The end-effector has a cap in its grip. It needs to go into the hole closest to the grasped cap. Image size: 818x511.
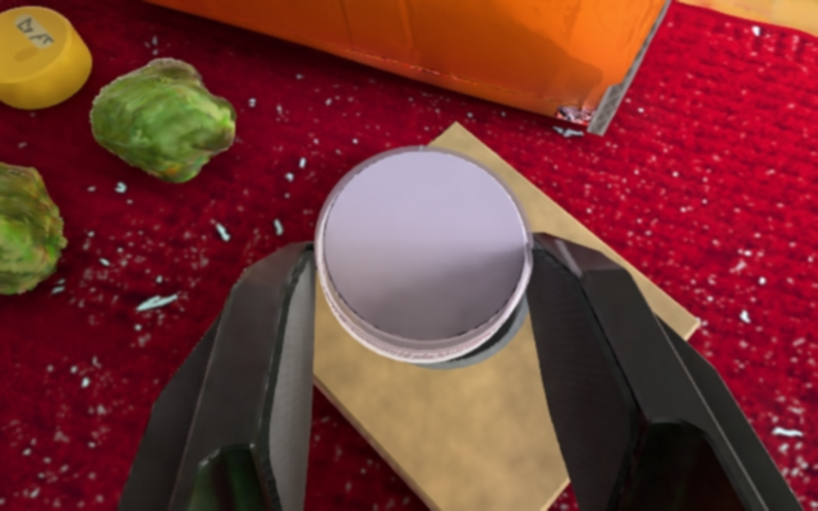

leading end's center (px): (420, 265)
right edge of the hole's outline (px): (524, 292)
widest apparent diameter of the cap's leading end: 198 px
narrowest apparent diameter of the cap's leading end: 185 px
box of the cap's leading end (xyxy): [321, 177, 518, 364]
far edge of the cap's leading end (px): (436, 178)
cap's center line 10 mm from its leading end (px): (423, 246)
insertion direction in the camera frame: [-0.03, 0.39, 0.92]
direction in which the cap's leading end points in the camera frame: [-0.04, 0.34, 0.94]
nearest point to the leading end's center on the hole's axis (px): (451, 227)
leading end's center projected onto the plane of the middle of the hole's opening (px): (415, 310)

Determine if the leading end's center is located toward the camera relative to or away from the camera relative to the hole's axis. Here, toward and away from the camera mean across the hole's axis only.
toward

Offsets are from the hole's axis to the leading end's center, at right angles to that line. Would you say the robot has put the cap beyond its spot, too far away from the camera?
No

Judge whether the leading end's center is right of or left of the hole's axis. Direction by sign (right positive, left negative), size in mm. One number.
-4.7

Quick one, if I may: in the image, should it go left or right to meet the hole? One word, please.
right

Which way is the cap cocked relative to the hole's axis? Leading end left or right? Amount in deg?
left, 1 degree

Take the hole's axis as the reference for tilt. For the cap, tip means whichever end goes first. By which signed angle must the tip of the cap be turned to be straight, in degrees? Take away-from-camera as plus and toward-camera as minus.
-3°

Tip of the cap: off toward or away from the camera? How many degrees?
Away, 3°
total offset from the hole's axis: 10.4 mm
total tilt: 3 degrees
